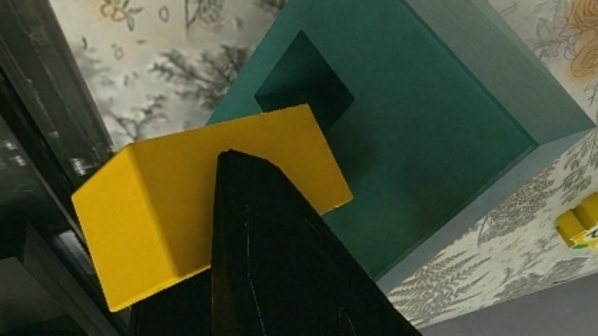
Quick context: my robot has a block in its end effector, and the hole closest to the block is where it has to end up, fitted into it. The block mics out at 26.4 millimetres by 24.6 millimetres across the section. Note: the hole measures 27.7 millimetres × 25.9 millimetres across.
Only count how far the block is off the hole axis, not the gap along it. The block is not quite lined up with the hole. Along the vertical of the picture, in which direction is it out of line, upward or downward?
Downward
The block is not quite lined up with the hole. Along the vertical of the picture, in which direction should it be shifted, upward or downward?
Upward
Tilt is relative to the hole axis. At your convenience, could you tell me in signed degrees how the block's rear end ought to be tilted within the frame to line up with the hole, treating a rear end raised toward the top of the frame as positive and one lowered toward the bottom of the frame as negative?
+4°
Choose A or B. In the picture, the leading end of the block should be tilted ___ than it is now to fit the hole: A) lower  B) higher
A
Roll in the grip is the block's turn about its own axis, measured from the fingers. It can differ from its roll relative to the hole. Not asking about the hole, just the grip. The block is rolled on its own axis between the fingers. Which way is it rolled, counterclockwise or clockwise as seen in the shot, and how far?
Clockwise, 3°
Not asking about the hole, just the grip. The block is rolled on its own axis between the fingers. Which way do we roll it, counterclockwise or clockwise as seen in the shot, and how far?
Counterclockwise, 3°
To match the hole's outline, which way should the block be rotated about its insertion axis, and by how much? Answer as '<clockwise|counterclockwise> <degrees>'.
counterclockwise 15
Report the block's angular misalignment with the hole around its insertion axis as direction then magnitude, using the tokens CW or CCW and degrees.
CW 15
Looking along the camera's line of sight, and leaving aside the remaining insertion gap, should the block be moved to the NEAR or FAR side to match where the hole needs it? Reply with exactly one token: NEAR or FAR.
FAR
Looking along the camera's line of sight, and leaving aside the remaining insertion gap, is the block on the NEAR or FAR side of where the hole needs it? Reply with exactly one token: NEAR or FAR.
NEAR
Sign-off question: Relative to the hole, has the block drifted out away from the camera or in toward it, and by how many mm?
In toward the camera, 6 mm
